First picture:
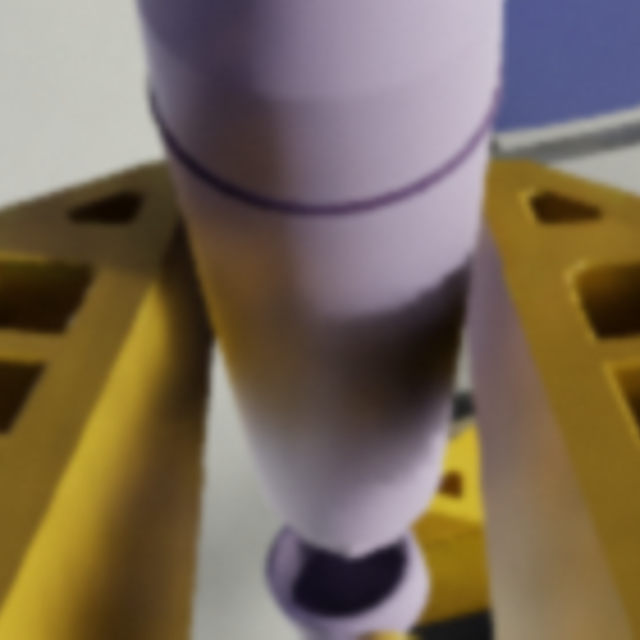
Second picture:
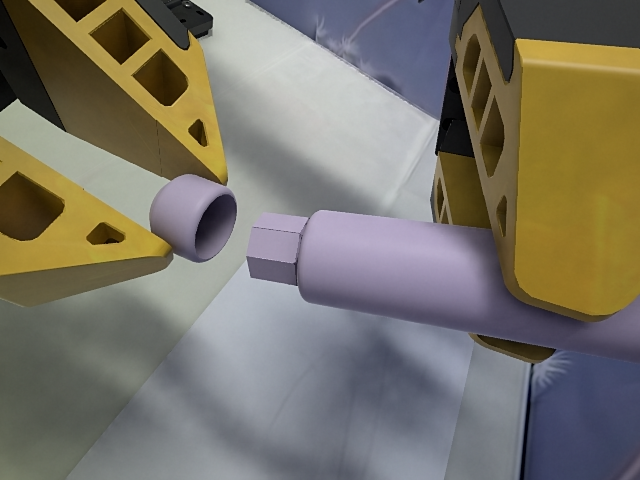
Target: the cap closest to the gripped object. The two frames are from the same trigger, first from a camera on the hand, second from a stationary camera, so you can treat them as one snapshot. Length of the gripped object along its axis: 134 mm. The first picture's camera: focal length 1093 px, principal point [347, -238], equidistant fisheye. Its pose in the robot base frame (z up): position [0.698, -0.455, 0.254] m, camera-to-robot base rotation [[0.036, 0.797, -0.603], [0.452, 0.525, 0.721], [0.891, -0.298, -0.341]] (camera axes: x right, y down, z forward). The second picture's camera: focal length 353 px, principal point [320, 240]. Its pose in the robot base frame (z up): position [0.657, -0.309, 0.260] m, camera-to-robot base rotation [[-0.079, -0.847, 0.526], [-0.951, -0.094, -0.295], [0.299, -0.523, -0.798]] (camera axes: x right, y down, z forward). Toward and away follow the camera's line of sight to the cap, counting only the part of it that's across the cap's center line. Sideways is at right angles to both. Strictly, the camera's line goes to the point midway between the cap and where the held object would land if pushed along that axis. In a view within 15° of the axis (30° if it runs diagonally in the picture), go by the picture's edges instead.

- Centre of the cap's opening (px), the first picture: [339, 560]
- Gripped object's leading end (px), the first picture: [351, 498]
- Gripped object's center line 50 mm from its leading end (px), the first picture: [341, 340]
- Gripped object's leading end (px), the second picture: [262, 246]
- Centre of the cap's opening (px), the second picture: [216, 226]
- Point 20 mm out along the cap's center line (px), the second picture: [284, 254]
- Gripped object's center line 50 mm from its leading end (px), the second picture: [485, 279]
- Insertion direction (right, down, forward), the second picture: [-0.91, -0.36, 0.20]
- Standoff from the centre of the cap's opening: 16 mm
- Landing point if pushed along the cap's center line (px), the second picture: [208, 224]
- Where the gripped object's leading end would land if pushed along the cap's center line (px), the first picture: [371, 545]

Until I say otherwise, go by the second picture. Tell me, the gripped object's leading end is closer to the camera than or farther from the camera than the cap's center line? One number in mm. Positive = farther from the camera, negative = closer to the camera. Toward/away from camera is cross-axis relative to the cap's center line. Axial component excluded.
-5

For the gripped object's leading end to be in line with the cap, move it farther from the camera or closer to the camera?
Farther

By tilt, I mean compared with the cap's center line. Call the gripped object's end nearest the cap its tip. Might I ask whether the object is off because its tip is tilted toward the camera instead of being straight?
No

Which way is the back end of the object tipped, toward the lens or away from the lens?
Toward the lens

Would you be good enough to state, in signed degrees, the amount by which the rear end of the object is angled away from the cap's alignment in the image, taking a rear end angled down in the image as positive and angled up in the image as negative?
-13°

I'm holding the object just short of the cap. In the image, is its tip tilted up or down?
Down

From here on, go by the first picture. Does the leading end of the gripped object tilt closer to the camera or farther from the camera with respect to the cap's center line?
Farther

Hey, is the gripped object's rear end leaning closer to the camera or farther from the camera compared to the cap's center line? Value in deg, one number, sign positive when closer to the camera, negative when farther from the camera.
13

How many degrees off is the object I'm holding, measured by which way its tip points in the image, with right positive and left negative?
-5°

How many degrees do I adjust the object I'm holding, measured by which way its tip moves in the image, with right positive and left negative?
5°
